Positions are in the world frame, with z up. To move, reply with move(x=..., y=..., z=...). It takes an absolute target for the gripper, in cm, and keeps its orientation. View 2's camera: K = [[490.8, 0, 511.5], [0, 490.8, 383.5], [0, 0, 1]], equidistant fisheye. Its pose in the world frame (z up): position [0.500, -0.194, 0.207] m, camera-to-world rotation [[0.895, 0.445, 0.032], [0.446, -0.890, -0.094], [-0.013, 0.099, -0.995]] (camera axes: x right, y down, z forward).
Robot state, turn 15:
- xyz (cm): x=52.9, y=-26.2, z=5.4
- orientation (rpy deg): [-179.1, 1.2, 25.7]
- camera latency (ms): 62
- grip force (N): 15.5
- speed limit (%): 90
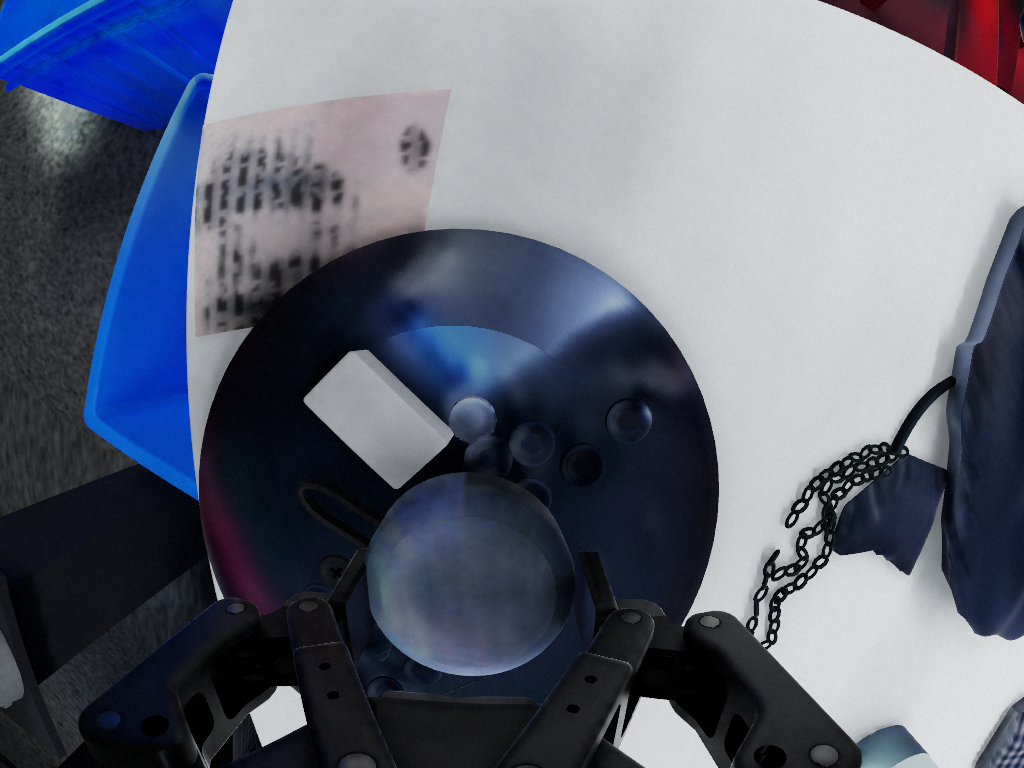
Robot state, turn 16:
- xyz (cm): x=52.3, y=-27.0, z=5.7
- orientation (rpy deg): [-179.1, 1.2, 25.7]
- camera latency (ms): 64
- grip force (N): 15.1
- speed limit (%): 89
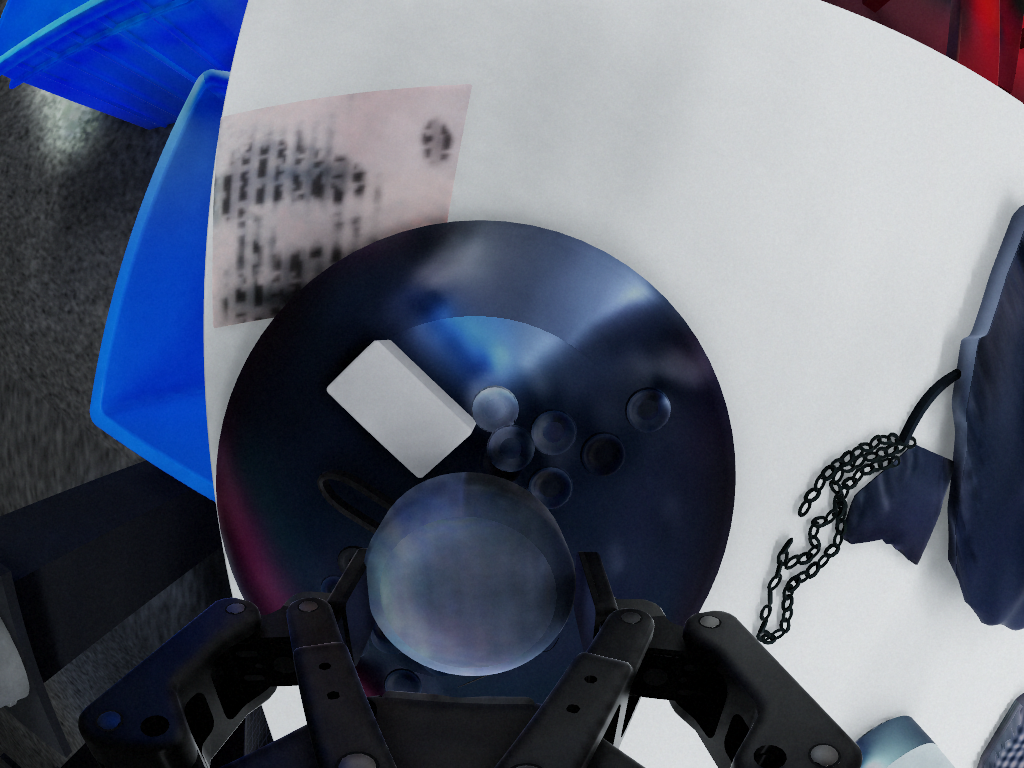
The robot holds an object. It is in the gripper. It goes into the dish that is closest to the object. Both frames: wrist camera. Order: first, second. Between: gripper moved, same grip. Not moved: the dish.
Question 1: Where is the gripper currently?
x=52.3, y=-27.0, z=5.7
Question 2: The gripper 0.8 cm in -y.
move(x=52.3, y=-27.8, z=5.7)
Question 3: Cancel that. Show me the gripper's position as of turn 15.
x=52.9, y=-26.2, z=5.4
